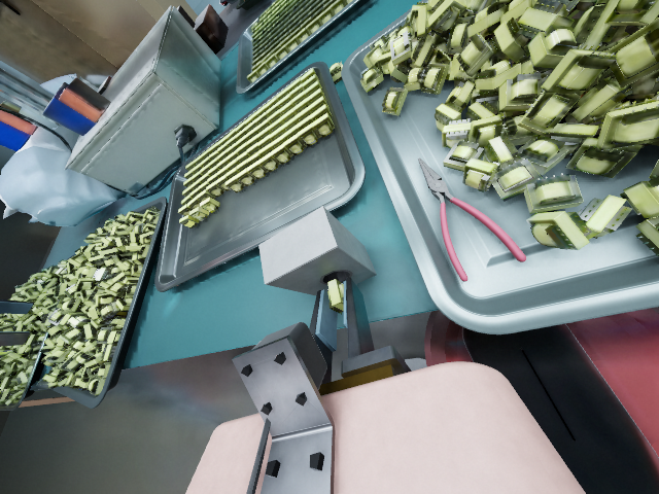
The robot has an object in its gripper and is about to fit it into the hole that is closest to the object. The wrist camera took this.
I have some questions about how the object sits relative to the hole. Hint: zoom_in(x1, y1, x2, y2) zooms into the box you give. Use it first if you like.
zoom_in(280, 220, 390, 330)
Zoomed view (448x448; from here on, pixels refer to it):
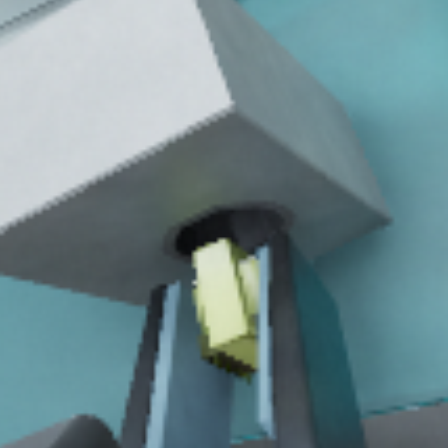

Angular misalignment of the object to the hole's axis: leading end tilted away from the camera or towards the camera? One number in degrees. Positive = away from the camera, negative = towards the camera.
9.4

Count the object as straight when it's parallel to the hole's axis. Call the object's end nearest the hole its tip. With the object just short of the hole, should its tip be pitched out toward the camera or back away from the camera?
Out toward the camera

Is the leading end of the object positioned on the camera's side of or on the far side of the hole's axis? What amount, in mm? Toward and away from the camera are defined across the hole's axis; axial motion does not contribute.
Unclear from this view: probably between 4 mm to the camera's side and 8 mm to the far side. A closer look or another angle would help.

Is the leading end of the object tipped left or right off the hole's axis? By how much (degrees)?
right, 4.8°

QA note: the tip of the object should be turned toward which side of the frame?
Left
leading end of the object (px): (238, 264)
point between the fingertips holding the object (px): (244, 298)
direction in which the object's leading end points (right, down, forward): [-0.17, -0.78, 0.60]
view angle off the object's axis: 63.5°
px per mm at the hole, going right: 4.7
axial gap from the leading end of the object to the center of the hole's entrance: 6 mm
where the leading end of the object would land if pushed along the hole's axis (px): (230, 238)
